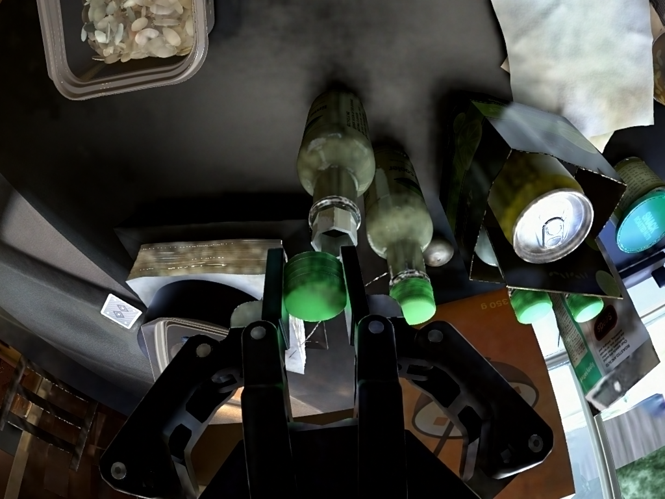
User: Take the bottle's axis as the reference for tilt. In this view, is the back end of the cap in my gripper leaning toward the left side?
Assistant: No
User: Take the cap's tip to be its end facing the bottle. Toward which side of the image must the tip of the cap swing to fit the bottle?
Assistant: Right
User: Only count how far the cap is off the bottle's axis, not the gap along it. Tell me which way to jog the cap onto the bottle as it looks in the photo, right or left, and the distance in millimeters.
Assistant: Right, 8 millimeters
